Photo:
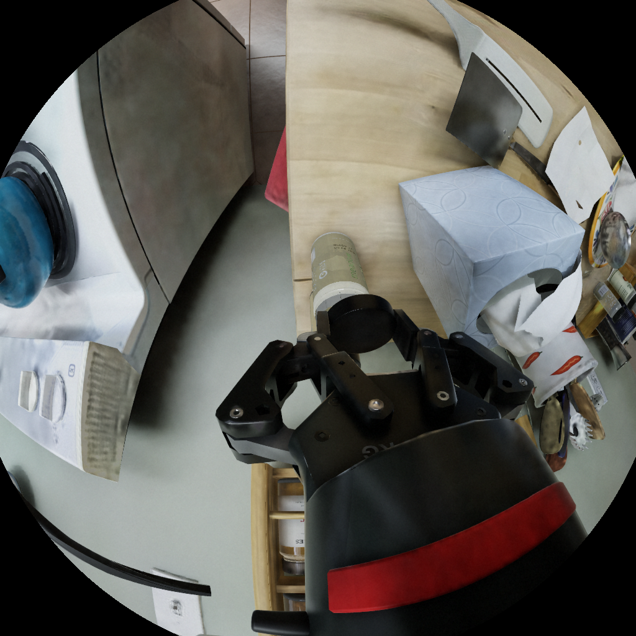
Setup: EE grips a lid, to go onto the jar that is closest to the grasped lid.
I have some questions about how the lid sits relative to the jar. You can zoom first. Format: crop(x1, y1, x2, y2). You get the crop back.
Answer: crop(260, 240, 420, 400)
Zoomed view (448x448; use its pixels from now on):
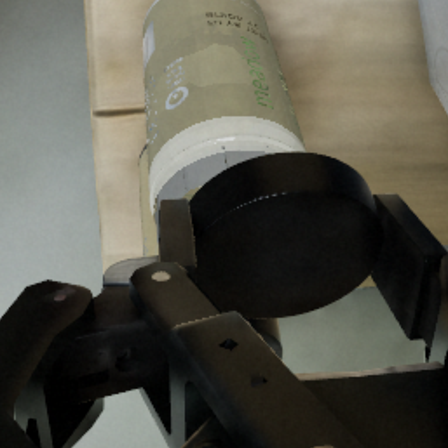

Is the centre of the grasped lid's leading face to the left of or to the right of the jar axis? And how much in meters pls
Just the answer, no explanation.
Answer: Right, 0.0106 m

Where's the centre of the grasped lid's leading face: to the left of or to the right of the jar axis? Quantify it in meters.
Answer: Right, 0.0106 m

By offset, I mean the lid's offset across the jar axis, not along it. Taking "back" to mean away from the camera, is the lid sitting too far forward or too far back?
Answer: too far forward

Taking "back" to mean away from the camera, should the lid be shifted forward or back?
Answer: back

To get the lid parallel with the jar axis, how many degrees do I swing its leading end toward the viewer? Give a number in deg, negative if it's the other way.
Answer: 1

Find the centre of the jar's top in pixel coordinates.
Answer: (238, 229)

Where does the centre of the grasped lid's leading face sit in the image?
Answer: (277, 223)

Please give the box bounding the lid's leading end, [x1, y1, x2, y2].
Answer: [180, 150, 372, 283]

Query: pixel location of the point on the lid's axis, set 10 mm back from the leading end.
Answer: (284, 253)

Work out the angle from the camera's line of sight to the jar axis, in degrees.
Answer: 50 degrees

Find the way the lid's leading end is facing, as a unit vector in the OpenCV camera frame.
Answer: [-0.06, -0.73, 0.68]

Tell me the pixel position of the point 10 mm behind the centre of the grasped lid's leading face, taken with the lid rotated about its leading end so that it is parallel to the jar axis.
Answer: (284, 254)

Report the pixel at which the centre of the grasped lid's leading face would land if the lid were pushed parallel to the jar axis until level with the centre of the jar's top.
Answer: (274, 207)

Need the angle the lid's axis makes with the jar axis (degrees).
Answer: 1 degree
